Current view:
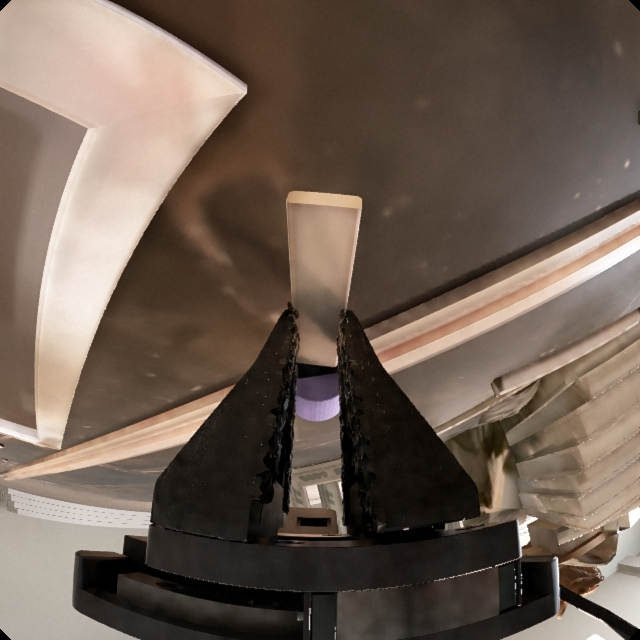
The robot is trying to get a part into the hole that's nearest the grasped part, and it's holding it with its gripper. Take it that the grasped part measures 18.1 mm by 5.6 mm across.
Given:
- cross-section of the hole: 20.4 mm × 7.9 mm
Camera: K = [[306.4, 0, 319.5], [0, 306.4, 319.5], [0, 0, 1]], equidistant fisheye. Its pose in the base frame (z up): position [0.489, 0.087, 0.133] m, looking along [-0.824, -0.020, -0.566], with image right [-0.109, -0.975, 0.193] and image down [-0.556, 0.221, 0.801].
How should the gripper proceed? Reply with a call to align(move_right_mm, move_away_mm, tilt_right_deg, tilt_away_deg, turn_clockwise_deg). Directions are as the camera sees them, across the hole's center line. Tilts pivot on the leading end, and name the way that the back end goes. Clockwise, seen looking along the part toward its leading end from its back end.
align(0.4, -0.3, 0, 0, -17)
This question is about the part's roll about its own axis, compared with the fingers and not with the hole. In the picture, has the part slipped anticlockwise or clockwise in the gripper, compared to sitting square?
clockwise
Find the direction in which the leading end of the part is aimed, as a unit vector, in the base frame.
[-0.99, 0.14, 0.00]
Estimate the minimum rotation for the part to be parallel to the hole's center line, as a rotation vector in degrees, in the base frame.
[0, 0, 0]
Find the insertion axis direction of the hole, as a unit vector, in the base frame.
[-0.99, 0.14, 0.00]
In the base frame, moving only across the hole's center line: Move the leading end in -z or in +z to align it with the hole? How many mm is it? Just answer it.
0 mm
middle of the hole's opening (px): [317, 367]
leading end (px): [317, 359]
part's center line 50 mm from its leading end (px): [320, 283]
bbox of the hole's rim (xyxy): [294, 357, 340, 378]
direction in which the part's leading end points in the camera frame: [-0.03, 0.58, 0.82]
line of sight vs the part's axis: 28°
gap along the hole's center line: 8 mm
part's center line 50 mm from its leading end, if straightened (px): [320, 282]
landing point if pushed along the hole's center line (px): [316, 367]
